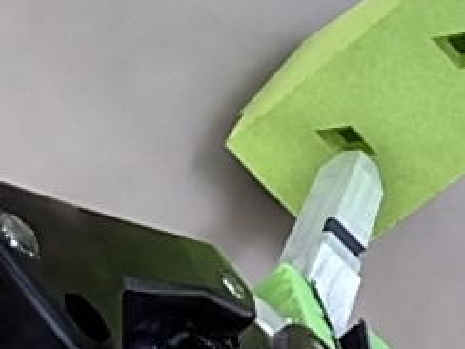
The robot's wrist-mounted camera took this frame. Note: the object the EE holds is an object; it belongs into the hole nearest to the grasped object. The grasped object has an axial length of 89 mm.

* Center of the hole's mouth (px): (346, 142)
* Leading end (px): (359, 158)
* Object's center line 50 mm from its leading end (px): (320, 263)
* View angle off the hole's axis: 26.0°
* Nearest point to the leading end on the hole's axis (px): (343, 151)
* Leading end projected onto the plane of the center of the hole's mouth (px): (362, 149)
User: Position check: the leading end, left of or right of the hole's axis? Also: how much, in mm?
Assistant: Right, 5 mm
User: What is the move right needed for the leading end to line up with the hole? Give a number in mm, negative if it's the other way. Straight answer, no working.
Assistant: -5
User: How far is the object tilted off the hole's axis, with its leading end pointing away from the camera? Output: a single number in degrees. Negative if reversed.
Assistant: -2.7
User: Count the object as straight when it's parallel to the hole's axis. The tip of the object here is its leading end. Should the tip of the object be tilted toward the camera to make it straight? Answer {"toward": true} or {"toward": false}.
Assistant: {"toward": false}
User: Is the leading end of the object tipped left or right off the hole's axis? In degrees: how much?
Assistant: Right, 1.4°
